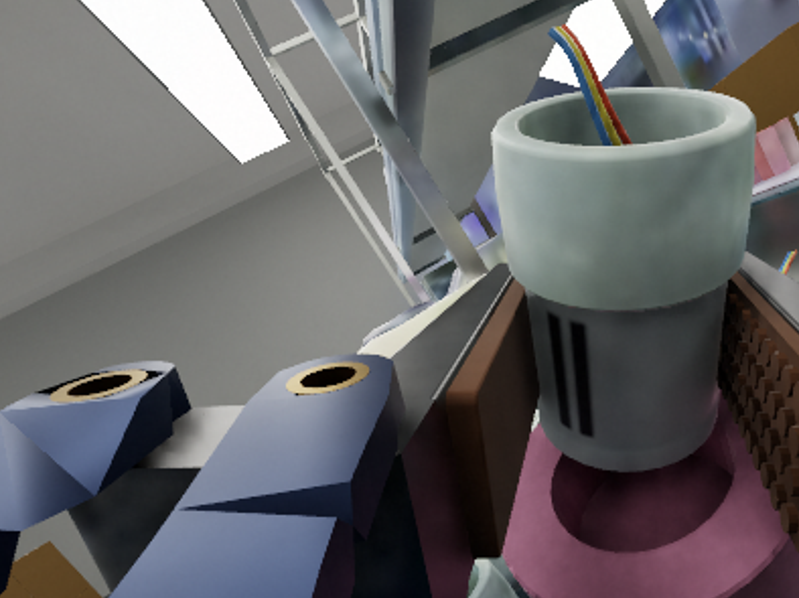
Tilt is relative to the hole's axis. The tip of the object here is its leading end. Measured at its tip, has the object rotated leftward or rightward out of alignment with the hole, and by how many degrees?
Leftward, 15°

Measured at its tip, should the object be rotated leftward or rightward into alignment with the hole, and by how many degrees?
Rightward, 15°

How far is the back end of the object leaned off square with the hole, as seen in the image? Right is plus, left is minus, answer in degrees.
15°

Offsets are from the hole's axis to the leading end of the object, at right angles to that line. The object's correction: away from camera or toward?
Toward the camera.

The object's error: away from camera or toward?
Away from the camera.
